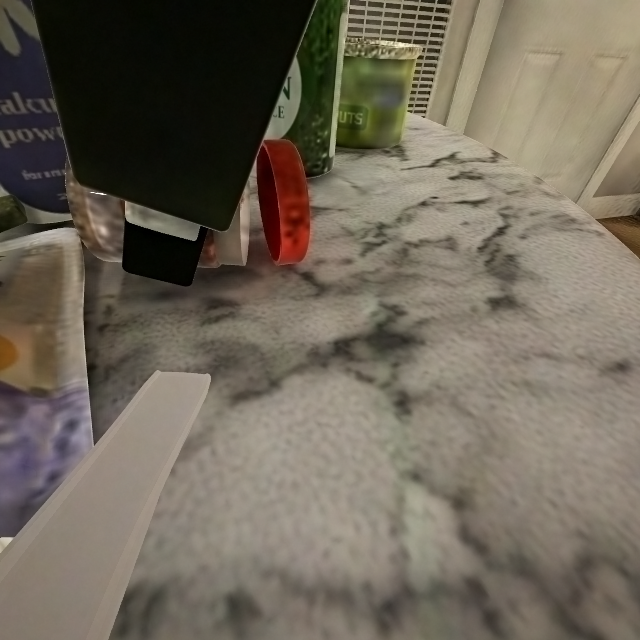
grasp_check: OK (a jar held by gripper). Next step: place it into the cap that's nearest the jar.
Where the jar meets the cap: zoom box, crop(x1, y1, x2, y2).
crop(30, 110, 340, 420)
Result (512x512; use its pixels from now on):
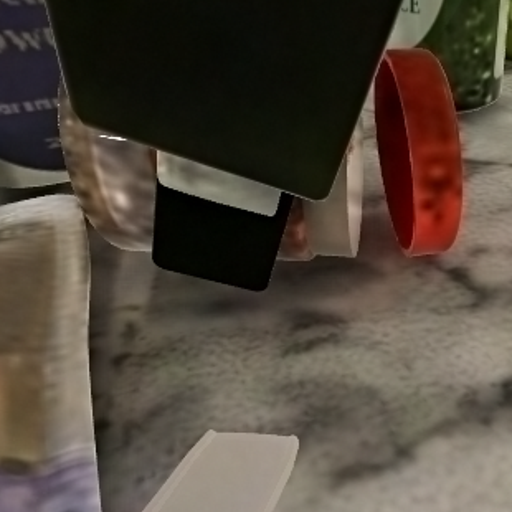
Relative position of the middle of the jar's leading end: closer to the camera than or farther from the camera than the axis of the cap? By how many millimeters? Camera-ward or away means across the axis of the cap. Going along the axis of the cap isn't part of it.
Unclear from this view: somewhere between 3.0 mm closer and 7.0 mm farther. A closer look or another angle would help.
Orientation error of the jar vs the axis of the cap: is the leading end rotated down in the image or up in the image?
down
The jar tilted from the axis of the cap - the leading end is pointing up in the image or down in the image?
down
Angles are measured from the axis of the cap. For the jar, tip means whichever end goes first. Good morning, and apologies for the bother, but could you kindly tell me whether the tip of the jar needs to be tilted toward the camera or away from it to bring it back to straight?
Away
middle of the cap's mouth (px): x=393, y=159
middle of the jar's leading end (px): x=356, y=166
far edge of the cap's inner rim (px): x=380, y=161
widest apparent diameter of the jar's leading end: 192 px
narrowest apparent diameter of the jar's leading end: 16 px
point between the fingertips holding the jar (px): x=234, y=206
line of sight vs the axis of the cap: 81°
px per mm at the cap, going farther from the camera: 0.7
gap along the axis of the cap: 8.3 mm
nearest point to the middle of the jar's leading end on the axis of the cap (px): x=356, y=162
